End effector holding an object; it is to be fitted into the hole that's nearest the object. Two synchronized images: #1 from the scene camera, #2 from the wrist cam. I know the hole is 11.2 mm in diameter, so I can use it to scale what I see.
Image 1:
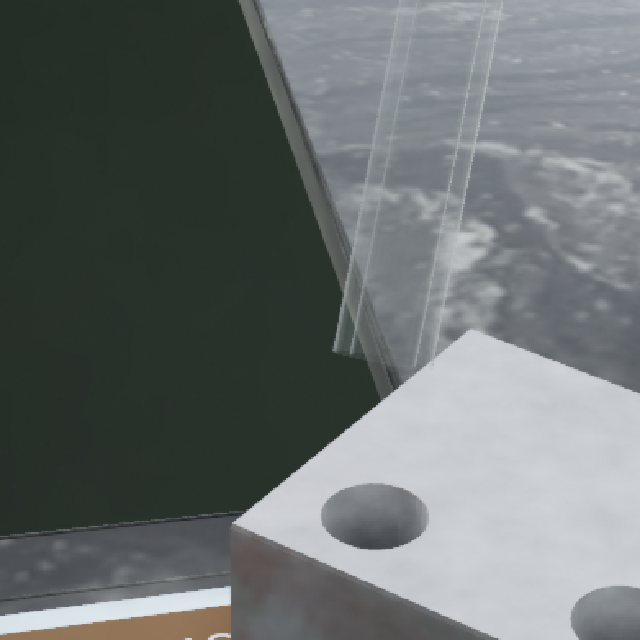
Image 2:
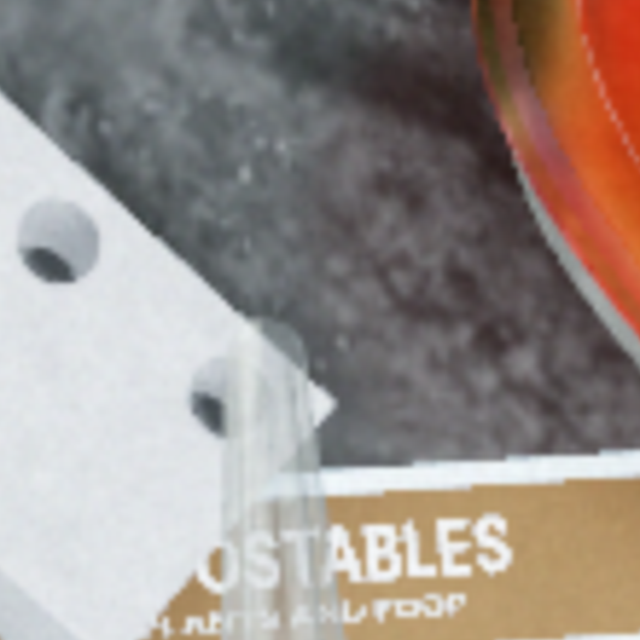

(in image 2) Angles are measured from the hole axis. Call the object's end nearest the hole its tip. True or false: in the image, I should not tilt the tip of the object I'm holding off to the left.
False
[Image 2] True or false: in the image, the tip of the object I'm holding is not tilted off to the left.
True
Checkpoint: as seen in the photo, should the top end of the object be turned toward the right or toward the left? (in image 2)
right
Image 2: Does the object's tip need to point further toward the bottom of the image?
Yes
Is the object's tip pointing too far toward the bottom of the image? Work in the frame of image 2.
No
